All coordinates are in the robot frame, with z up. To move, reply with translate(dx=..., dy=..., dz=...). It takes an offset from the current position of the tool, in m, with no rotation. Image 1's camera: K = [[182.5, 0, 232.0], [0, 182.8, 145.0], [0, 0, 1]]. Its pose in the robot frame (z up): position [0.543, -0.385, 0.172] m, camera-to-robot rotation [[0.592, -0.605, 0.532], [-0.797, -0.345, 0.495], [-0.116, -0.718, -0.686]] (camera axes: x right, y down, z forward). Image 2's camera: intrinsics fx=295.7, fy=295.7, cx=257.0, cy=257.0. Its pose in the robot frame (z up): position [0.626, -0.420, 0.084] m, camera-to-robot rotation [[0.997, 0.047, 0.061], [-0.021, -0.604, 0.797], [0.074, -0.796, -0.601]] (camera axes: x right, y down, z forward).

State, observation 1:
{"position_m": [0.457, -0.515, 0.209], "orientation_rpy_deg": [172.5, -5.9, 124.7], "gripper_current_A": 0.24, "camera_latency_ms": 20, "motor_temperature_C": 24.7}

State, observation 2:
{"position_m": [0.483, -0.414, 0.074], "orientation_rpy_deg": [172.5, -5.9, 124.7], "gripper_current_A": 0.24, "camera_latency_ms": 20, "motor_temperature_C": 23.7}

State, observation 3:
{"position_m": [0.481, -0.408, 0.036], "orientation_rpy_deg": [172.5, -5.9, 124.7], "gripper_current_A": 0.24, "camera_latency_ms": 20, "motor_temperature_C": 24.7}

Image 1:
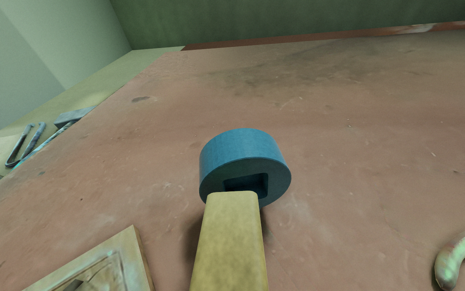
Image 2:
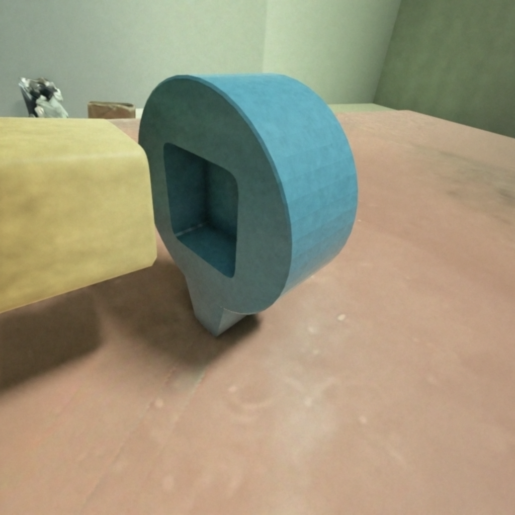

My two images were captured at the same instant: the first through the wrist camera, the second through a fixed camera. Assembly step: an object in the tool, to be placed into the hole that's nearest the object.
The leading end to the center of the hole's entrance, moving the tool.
translate(dx=0.020, dy=0.002, dz=-0.007)
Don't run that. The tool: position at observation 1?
[0.457, -0.515, 0.209]
